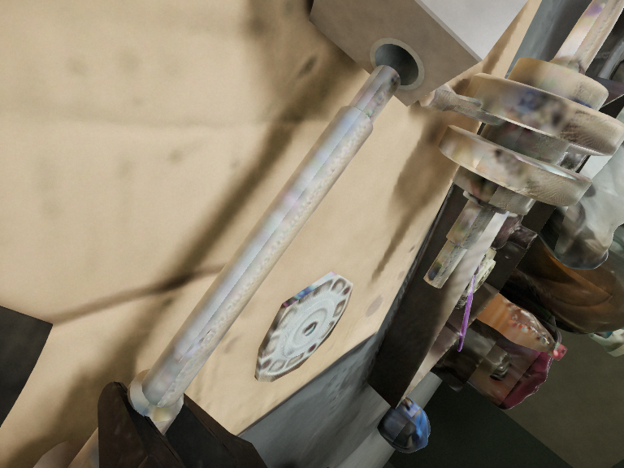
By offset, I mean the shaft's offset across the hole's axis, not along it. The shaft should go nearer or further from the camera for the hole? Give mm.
Nearer, 7.0 mm.
